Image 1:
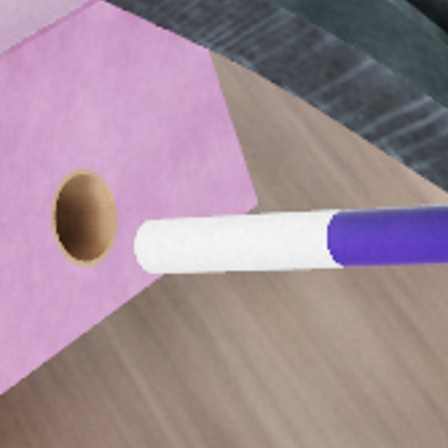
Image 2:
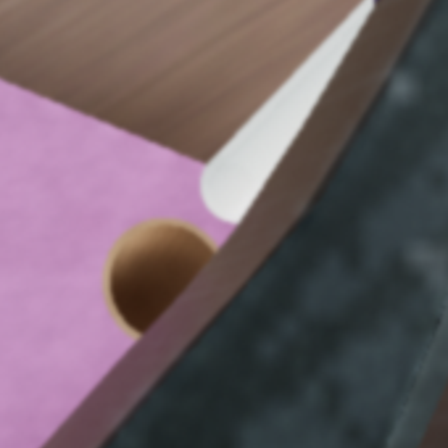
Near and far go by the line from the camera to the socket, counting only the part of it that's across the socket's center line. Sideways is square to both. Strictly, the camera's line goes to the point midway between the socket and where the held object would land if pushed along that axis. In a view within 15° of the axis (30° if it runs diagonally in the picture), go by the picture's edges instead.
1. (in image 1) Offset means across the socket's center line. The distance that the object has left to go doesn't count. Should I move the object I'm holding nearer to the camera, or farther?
I should move it nearer.
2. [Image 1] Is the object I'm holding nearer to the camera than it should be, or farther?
It's farther than it should be.
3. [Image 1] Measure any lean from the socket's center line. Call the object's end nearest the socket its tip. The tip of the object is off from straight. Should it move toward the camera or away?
toward
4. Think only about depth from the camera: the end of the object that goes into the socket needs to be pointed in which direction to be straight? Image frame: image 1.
Toward the camera
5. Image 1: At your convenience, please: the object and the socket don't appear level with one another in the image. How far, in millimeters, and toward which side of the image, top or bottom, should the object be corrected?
Toward the top, 3 mm
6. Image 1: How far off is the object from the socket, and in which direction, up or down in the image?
3 mm down
